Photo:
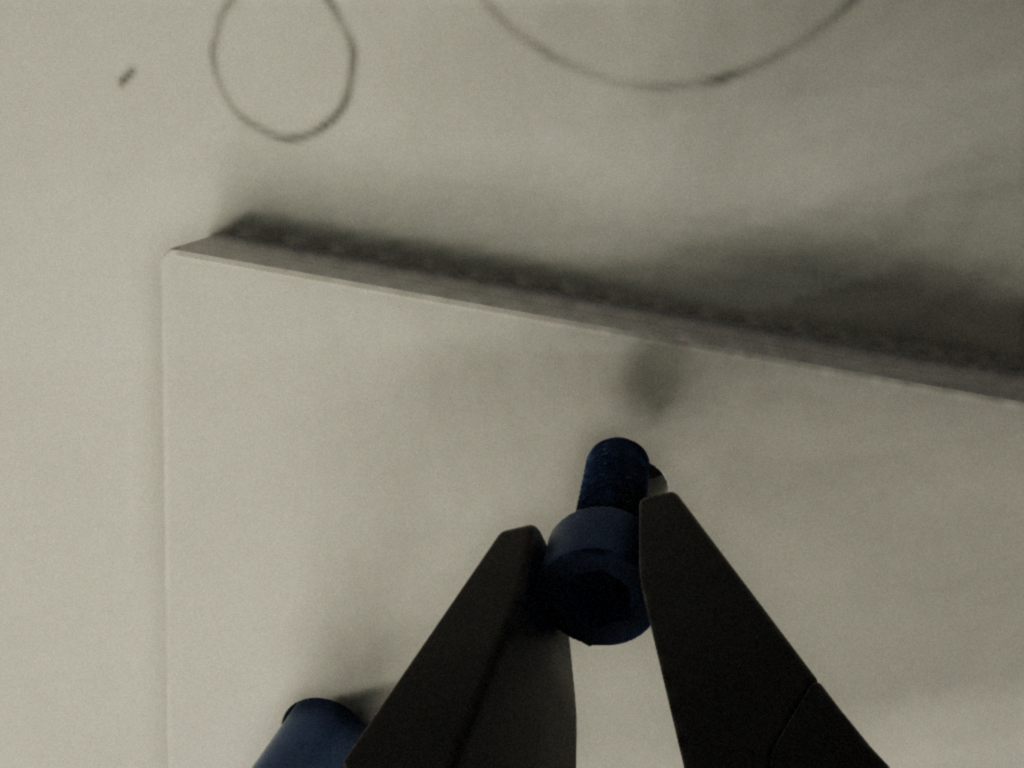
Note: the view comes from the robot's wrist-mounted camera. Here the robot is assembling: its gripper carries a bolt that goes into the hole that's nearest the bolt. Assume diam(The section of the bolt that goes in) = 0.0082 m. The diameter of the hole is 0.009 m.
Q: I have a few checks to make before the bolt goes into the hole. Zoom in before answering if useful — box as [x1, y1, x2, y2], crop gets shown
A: [400, 210, 800, 610]
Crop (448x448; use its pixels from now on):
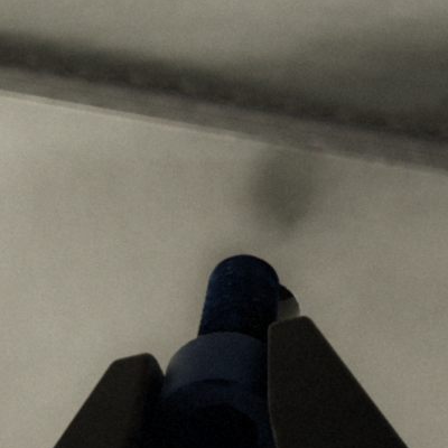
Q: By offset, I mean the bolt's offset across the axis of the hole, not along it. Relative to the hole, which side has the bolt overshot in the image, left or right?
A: Left
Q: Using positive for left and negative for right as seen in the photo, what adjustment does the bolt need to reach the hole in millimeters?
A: -3 mm
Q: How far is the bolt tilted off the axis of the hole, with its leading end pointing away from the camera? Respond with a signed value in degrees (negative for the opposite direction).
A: -6
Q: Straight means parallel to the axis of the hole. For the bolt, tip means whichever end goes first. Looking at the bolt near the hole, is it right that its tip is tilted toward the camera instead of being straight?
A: Yes
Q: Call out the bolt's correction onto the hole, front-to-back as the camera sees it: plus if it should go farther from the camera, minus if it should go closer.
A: +7 mm
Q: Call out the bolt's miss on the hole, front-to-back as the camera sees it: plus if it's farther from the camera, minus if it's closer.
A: -7 mm
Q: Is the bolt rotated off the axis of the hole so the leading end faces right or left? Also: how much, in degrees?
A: 4° left
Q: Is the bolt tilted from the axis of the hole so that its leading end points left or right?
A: left
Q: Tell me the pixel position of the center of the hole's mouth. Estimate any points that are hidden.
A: (263, 313)
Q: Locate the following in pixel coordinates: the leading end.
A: (244, 282)
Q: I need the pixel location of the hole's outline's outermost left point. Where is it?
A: (229, 303)
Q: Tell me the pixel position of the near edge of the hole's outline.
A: (272, 281)
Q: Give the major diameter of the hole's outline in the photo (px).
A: 72
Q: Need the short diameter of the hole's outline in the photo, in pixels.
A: 64
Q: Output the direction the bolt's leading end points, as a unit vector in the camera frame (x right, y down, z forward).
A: [0.18, -0.42, 0.89]
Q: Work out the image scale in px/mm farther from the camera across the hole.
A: 7.2
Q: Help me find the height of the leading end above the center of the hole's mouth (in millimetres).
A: 8
